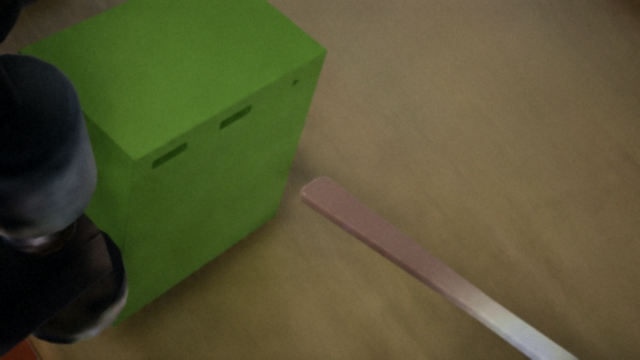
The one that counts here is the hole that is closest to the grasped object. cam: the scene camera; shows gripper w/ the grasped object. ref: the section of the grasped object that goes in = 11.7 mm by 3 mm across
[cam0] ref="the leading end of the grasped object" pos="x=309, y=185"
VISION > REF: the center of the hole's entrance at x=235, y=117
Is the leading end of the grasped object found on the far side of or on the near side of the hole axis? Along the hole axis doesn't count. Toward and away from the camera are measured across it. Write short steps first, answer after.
Leading end at x=309, y=185, hole at x=235, y=117
Gap along the axis ≈ 28.7 mm
Pushed straight in, it lands at x=238, y=121
Its miss has a component of 4.9 px to the far side
Scale that way ≈ 1.48 px/mm
Offset = 4.9 / 1.48 = 3.3 mm
=> Far side
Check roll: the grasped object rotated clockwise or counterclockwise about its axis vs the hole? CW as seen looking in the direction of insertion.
Clockwise
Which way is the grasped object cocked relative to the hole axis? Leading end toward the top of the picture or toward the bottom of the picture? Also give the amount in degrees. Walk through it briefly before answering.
Leading end at x=309, y=185
50 mm back along its center line: x=455, y=288
If it were straight, that would be at x=445, y=306
The difference has a component of 19.6 px toward the top of the picture
At about 3.88 px/mm, that's 19.6 / 3.88 = 5.1 mm
Its tail end leans asin(5.1 / 50) = 6° that way, so its leading end points toward the bottom of the picture
=> 6° down
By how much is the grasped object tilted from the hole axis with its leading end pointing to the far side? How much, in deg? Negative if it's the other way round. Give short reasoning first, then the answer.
Leading end at x=309, y=185
50 mm back along its center line: x=455, y=288
If it were straight, that would be at x=445, y=306
The difference has a component of 2.3 px to the near side
At about 0.59 px/mm, that's 2.3 / 0.59 = 3.9 mm
Its tail end leans asin(3.9 / 50) = 4° that way, so its leading end points to the far side
=> 4
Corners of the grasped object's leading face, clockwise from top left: x=297, y=189, x=322, y=173, x=320, y=181, x=295, y=197
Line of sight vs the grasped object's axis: 67°
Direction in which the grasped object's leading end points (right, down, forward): [-0.75, -0.53, 0.39]
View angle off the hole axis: 65°
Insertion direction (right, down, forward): [-0.71, -0.63, 0.32]
